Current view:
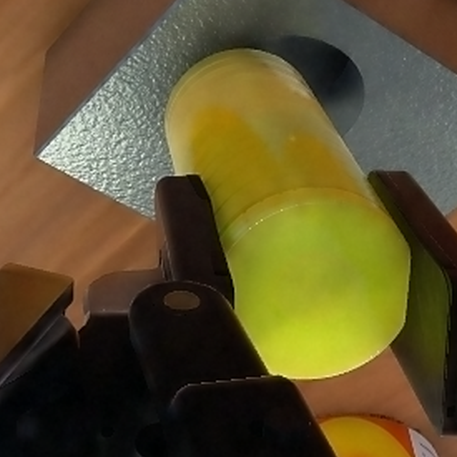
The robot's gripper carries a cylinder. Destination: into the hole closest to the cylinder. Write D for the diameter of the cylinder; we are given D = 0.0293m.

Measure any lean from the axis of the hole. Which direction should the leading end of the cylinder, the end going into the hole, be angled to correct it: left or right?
right

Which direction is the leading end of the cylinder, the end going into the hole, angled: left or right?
left

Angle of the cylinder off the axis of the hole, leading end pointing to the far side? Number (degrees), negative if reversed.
16

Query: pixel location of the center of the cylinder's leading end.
(238, 118)

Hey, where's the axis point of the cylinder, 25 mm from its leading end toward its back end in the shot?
(264, 177)

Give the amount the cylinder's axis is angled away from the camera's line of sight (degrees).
26

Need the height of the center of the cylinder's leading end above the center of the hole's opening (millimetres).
5.2

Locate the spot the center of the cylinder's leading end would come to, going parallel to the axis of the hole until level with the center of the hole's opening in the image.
(236, 100)

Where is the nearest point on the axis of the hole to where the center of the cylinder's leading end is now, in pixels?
(286, 117)
